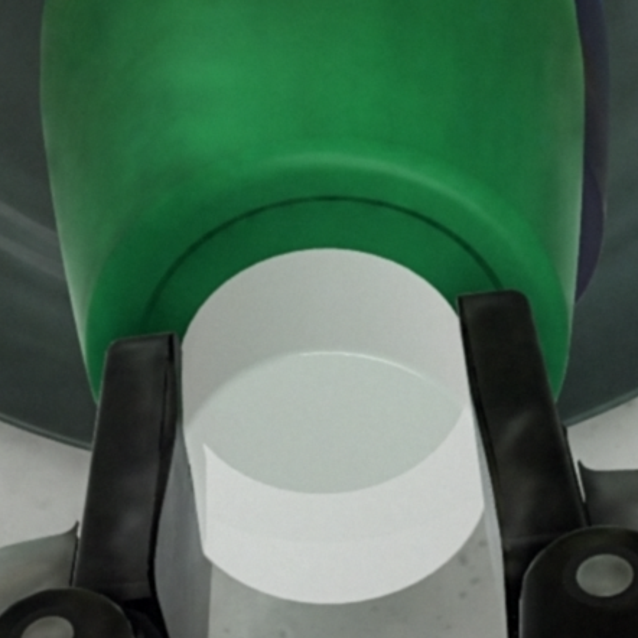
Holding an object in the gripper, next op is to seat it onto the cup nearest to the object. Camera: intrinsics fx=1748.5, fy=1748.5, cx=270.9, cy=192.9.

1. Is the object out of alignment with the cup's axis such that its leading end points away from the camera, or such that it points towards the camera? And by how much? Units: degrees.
away, 1°
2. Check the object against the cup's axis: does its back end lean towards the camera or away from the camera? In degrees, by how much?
towards, 1°
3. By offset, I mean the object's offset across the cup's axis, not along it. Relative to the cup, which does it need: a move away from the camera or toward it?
away
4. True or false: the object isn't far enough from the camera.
True
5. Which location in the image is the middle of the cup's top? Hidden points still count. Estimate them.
x=327, y=359
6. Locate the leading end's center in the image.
x=324, y=376
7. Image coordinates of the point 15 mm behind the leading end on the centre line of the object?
x=329, y=466
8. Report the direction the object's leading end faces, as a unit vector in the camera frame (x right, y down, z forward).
[-0.01, -0.47, 0.88]
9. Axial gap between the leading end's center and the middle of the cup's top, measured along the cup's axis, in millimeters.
8 mm
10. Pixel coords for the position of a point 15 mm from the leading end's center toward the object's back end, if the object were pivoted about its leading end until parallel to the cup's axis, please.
x=330, y=468
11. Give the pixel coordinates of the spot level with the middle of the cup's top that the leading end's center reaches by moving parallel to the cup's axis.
x=322, y=332
